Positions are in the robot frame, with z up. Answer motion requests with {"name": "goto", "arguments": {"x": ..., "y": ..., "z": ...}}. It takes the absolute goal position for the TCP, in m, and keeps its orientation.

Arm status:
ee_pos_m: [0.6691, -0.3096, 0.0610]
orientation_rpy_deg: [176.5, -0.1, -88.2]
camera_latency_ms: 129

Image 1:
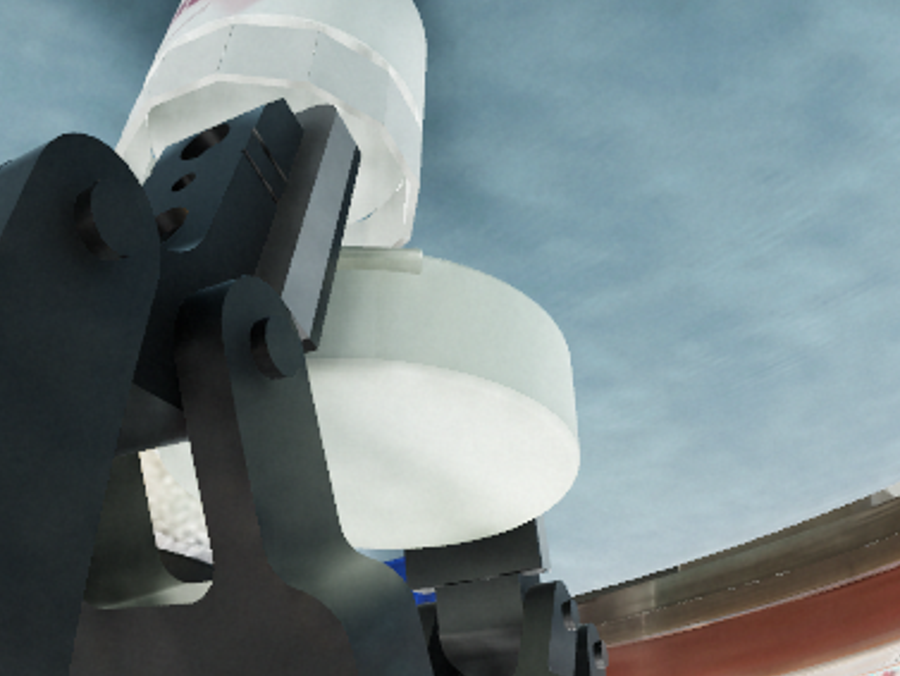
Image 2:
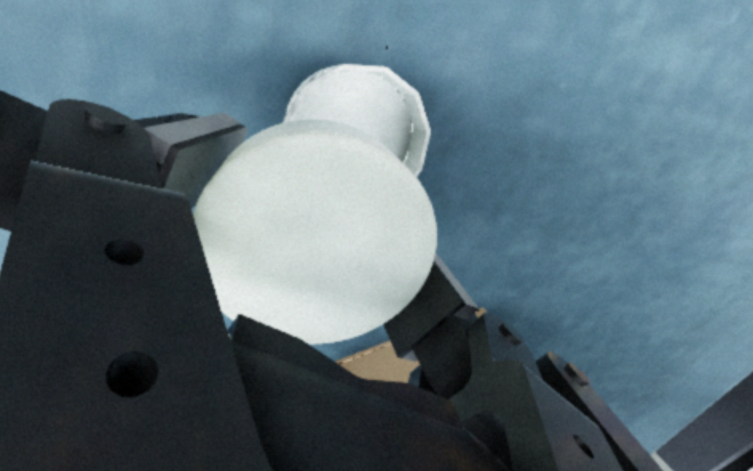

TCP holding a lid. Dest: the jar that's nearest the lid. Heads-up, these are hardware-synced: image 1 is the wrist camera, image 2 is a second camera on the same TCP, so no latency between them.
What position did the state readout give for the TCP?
[0.6691, -0.3096, 0.0610]
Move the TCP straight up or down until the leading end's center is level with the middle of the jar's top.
{"name": "goto", "arguments": {"x": 0.6691, "y": -0.3096, "z": 0.0271}}
